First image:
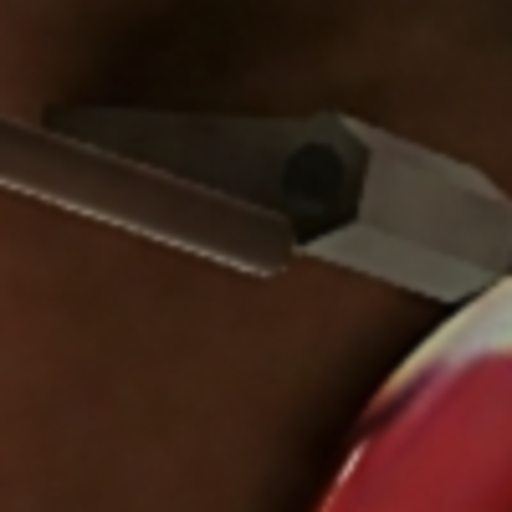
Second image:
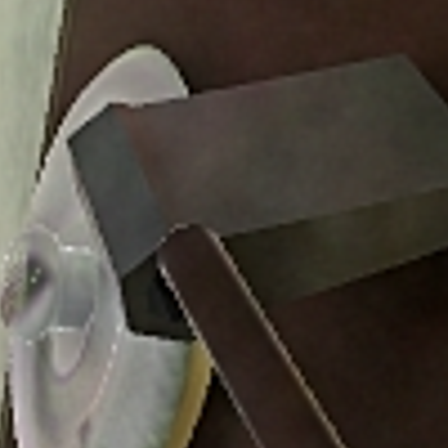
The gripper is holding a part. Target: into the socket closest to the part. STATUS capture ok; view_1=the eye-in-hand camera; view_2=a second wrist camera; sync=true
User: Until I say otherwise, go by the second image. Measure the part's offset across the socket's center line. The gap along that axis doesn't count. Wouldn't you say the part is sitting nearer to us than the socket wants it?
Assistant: Yes
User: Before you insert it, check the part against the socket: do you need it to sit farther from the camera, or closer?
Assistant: Farther
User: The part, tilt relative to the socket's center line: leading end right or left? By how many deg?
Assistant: 3 deg left
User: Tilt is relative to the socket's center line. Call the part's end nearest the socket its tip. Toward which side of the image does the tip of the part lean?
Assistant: Left
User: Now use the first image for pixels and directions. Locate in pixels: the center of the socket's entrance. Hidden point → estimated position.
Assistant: (312, 178)
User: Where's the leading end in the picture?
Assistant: (281, 248)
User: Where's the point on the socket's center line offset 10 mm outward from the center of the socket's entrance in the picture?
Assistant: (257, 157)
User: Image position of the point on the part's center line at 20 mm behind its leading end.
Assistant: (158, 205)
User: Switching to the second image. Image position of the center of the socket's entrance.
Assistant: (181, 292)
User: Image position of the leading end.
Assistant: (182, 240)
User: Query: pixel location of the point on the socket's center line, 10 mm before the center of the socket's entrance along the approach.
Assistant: (205, 348)
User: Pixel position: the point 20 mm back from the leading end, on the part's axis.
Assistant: (246, 356)
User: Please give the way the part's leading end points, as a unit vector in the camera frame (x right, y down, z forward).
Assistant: [-0.30, -0.31, 0.90]
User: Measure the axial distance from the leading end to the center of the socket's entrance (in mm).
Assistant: 2
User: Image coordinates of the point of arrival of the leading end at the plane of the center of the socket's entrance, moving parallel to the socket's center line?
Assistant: (178, 231)
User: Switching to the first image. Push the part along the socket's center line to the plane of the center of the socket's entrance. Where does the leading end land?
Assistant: (290, 251)
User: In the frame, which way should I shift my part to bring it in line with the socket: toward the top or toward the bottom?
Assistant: top
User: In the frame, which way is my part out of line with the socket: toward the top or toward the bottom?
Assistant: bottom
